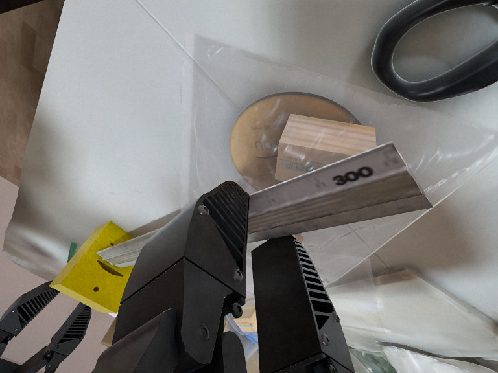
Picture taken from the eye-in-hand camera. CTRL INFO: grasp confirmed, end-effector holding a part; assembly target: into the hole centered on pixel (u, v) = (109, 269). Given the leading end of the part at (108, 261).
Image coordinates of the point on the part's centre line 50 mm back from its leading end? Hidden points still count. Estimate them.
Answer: (124, 256)
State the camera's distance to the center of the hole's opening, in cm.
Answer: 34.5 cm
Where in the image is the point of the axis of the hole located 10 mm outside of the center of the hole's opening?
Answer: (113, 269)
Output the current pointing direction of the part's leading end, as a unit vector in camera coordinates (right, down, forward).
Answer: [-0.68, 0.28, 0.68]
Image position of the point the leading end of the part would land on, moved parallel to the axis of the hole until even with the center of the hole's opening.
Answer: (107, 261)
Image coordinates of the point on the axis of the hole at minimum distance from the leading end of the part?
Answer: (110, 269)
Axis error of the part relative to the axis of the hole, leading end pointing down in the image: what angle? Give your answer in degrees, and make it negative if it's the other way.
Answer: 0
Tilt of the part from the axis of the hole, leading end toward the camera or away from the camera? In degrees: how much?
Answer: away, 3°
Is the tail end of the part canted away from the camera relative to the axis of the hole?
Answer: no
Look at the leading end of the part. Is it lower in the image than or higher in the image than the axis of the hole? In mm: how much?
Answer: higher, 9.8 mm
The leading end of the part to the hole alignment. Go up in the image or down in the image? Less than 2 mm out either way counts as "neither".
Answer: down
